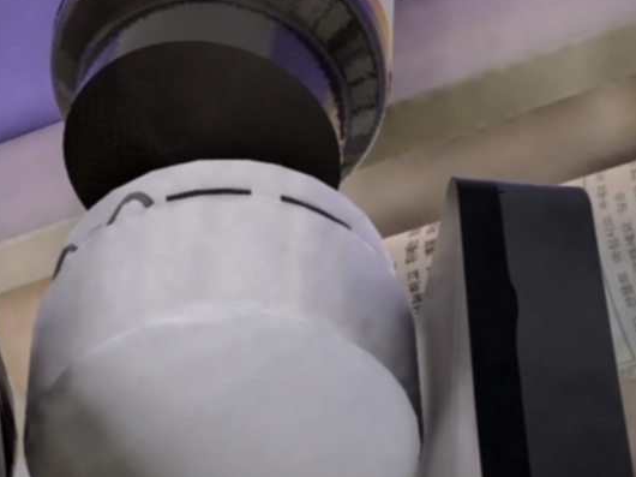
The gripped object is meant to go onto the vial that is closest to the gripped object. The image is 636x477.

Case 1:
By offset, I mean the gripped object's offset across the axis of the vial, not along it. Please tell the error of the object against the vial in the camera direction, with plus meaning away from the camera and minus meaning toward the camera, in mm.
+1.8 mm

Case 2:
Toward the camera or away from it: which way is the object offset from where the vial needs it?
Away

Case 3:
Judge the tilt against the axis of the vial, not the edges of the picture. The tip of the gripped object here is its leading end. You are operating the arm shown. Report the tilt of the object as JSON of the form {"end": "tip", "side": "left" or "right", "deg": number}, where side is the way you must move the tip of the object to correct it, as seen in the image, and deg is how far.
{"end": "tip", "side": "right", "deg": 6}

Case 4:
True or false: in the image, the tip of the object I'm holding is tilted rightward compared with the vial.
False
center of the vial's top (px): (202, 162)
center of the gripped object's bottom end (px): (226, 297)
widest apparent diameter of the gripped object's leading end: 344 px
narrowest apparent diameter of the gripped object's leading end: 260 px
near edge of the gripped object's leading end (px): (255, 158)
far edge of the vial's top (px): (182, 268)
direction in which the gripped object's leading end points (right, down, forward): [-0.09, -0.61, 0.79]
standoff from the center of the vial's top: 10.8 mm
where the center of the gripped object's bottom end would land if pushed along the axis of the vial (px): (244, 192)
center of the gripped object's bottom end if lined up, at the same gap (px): (179, 265)
